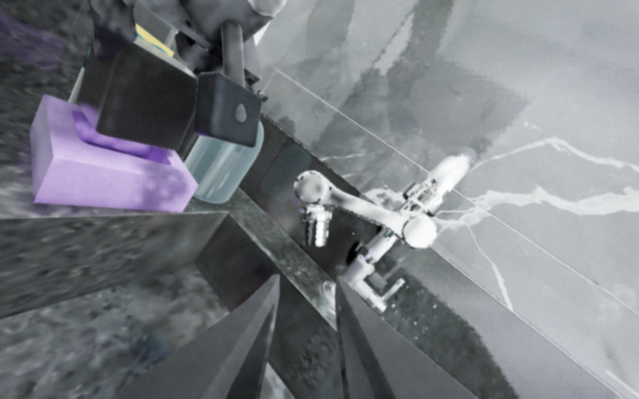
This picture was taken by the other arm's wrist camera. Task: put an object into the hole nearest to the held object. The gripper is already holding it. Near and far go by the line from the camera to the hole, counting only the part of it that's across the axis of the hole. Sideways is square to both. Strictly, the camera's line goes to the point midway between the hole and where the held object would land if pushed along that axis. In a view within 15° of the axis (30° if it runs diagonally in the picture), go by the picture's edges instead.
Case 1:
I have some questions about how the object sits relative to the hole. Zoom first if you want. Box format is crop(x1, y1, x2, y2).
crop(20, 40, 180, 200)
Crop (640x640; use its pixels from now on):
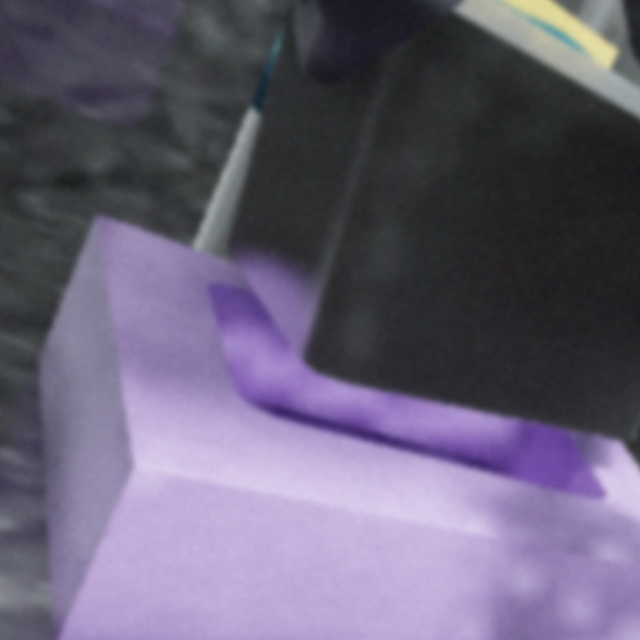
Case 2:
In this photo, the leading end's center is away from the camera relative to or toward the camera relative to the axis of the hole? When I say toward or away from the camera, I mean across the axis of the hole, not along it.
away
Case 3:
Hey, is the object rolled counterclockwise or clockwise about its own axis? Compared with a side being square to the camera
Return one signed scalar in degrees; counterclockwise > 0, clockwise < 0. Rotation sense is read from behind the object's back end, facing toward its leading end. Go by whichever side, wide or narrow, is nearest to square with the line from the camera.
22.4
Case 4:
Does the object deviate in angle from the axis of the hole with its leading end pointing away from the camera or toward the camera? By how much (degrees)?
2.0 degrees away
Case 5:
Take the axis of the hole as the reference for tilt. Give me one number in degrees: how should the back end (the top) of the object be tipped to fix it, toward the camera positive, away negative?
-2.0°
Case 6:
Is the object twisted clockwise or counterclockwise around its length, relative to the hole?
counterclockwise
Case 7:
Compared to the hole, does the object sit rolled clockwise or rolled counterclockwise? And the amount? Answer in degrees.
6.8 degrees counterclockwise
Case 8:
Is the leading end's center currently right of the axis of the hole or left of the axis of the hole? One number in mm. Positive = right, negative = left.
0.3
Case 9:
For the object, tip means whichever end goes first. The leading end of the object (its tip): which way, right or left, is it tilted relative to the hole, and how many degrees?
Right, 4.6°
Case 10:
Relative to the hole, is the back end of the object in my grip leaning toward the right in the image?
No
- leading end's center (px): [451, 353]
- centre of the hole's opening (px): [426, 399]
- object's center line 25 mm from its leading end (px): [481, 272]
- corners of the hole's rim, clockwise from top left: [203, 274], [543, 393], [614, 504], [241, 408]
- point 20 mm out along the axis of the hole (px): [458, 336]
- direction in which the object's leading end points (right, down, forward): [-0.57, 0.78, 0.26]
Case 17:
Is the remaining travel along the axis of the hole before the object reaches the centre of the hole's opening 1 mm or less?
no
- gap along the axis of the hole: 10.4 mm
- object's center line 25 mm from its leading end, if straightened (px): [491, 276]
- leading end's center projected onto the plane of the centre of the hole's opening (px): [435, 384]
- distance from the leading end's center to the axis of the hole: 12.4 mm
